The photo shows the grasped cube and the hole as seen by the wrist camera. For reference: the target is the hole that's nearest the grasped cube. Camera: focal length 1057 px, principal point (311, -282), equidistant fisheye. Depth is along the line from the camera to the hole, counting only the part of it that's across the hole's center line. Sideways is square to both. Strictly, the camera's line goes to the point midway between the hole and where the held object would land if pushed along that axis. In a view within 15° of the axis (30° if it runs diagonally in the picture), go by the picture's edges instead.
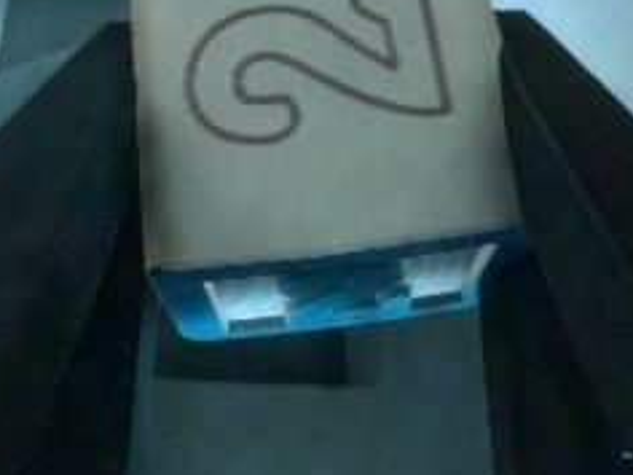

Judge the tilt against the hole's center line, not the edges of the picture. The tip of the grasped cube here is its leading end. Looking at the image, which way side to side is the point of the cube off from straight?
Right
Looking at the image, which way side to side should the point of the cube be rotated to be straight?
Left
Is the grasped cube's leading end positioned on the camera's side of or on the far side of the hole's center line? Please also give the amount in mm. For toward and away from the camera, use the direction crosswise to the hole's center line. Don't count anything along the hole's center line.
2.5 mm to the camera's side
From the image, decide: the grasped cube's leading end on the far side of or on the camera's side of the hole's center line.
Camera's side
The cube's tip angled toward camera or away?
away
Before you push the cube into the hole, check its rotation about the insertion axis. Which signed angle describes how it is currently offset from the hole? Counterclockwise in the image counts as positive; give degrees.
+6°
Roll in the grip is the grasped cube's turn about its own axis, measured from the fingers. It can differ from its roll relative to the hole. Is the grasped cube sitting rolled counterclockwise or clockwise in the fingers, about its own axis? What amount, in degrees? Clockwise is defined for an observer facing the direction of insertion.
6° counterclockwise
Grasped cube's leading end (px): (319, 189)
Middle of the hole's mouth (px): (262, 273)
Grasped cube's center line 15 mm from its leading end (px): (321, 137)
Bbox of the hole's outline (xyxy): [138, 159, 382, 385]
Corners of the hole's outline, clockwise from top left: (149, 159), (370, 176), (382, 385), (138, 376)
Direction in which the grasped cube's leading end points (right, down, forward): [0.00, 0.69, 0.72]
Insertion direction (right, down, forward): [-0.22, 0.73, 0.65]
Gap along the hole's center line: 36.4 mm
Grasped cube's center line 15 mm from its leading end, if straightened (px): (357, 127)
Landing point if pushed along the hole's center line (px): (256, 289)
